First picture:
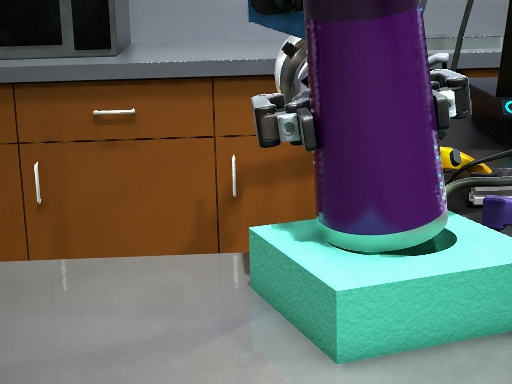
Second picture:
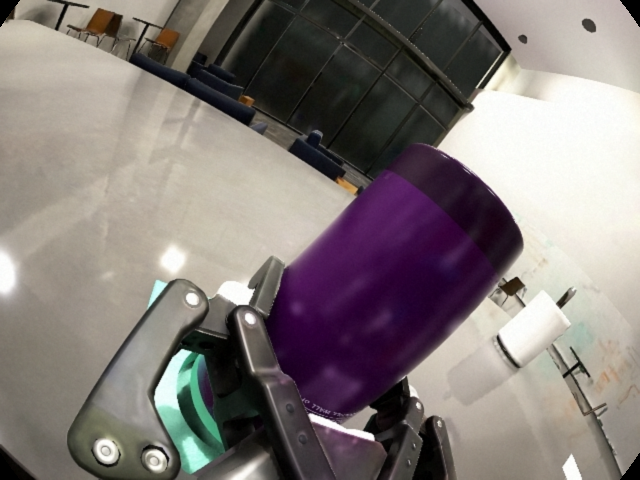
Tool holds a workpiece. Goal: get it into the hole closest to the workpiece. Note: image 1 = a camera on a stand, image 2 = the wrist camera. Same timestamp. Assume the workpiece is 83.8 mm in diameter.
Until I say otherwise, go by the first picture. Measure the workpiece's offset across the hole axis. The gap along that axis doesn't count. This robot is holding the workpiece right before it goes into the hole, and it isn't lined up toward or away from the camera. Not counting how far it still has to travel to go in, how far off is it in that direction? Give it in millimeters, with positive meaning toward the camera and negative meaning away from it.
-1.7 mm
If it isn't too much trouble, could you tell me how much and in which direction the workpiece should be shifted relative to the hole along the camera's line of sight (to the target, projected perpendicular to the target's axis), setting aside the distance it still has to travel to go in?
1.7 mm toward the camera
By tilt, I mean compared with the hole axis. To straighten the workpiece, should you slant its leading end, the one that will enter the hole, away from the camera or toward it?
toward
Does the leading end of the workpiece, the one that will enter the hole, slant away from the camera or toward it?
away
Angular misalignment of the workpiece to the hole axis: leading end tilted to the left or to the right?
right
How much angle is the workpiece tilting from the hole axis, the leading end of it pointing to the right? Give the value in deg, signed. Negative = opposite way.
5
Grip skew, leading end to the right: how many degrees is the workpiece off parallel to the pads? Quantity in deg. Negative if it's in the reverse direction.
0
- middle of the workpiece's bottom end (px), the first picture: (382, 222)
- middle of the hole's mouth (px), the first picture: (390, 236)
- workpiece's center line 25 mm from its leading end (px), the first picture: (378, 187)
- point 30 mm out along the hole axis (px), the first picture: (390, 191)
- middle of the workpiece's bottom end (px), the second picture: (253, 397)
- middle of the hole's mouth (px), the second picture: (241, 395)
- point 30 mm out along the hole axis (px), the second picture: (261, 378)
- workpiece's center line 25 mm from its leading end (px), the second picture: (276, 379)
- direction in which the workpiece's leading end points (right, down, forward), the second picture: [-0.66, 0.72, 0.23]
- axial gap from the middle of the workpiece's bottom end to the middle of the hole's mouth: 9.0 mm
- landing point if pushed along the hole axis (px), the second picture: (247, 401)
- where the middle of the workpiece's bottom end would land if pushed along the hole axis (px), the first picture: (382, 235)
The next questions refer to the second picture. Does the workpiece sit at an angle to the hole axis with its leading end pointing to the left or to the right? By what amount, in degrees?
left, 8°
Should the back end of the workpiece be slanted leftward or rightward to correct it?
It should be slanted leftward.
